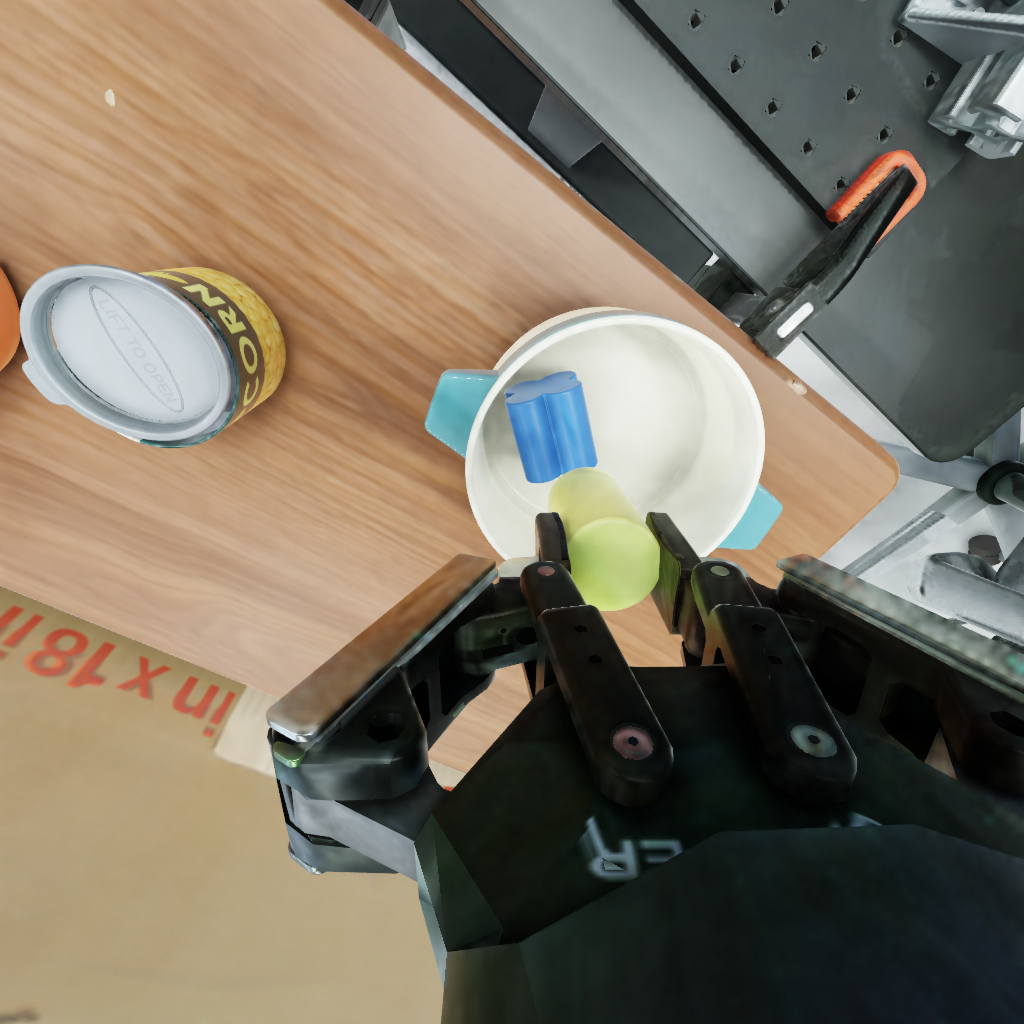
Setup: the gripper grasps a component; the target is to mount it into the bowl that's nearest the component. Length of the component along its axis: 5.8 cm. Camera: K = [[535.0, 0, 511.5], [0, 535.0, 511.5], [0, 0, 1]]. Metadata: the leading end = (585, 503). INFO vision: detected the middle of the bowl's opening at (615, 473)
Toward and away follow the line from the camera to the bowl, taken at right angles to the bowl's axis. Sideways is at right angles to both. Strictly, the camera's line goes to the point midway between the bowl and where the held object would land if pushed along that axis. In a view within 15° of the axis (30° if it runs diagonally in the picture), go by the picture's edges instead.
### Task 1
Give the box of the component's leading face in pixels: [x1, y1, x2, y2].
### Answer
[547, 466, 623, 538]
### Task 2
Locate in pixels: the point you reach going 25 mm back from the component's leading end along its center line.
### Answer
(594, 526)
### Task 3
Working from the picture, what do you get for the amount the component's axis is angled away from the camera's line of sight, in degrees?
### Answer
20
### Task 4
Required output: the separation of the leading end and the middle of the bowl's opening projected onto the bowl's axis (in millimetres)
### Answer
17
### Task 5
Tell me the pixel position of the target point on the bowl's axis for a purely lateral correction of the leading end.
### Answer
(624, 491)
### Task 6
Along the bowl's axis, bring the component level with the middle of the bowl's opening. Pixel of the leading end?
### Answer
(578, 485)
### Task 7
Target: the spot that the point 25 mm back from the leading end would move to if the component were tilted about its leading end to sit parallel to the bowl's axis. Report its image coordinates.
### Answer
(596, 535)
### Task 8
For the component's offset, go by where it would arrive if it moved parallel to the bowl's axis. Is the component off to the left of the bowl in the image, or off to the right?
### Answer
It's off to the left.
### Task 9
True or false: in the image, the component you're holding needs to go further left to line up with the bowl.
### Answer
False
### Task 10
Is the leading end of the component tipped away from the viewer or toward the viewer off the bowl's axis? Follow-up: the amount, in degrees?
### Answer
8° away
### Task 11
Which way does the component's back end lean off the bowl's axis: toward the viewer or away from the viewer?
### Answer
toward
